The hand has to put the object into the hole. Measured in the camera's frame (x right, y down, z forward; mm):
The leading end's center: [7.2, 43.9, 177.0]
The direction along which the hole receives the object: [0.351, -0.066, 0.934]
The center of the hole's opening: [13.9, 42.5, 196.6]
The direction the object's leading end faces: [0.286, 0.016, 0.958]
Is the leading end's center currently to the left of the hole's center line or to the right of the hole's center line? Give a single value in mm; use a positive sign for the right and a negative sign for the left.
+0.6
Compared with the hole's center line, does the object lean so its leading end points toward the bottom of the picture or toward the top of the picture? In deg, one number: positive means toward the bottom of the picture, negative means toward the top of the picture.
+5
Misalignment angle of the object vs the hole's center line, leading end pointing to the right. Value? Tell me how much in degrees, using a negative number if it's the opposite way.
-4
